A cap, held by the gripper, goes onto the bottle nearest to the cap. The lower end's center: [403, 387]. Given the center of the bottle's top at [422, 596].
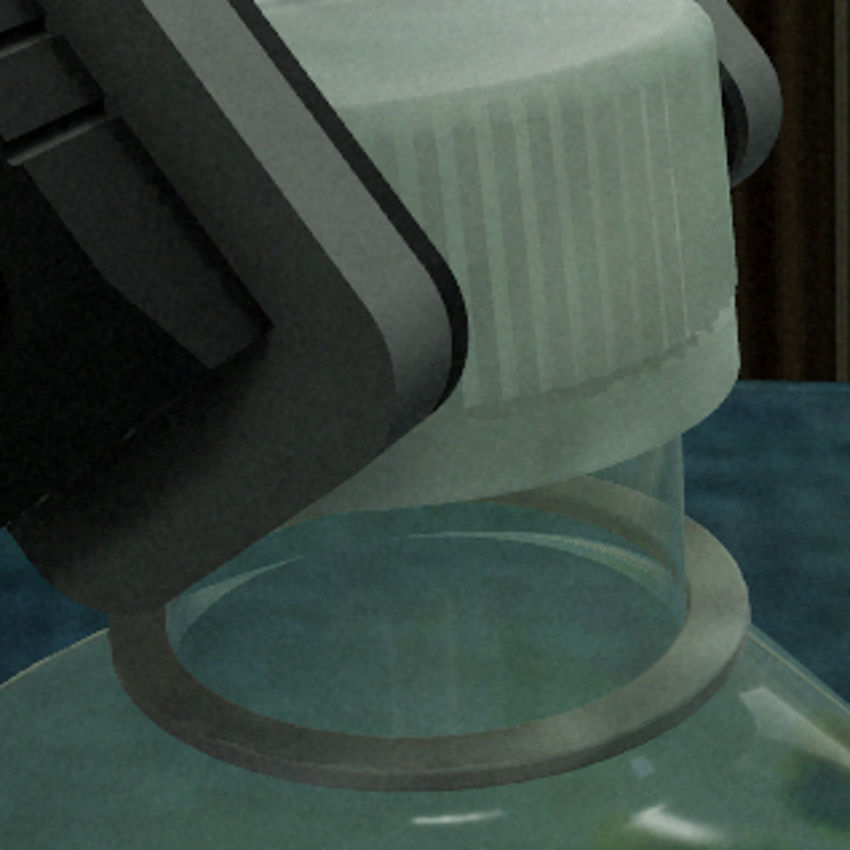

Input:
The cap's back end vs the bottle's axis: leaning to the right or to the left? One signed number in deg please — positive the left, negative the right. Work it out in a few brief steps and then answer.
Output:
Lower end at [403, 387]
10 mm back along its center line: [381, 190]
If it were straight, that would be at [389, 195]
The difference has a component of 8.2 px to the left
At about 21.16 px/mm, that's 8.2 / 21.16 = 0.4 mm
Its back end leans asin(0.4 / 10) = 2° that way, so its lower end points to the right
Answer: 2
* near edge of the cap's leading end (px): [410, 510]
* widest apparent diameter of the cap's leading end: 659 px
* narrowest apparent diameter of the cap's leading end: 217 px
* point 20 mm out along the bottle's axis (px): [396, 224]
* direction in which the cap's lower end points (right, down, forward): [0.14, 0.96, 0.26]
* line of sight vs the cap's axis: 71 deg
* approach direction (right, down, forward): [0.10, 0.93, 0.35]
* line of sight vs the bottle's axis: 61 deg
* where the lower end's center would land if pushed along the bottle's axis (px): [417, 596]
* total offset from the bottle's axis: 0.2 mm
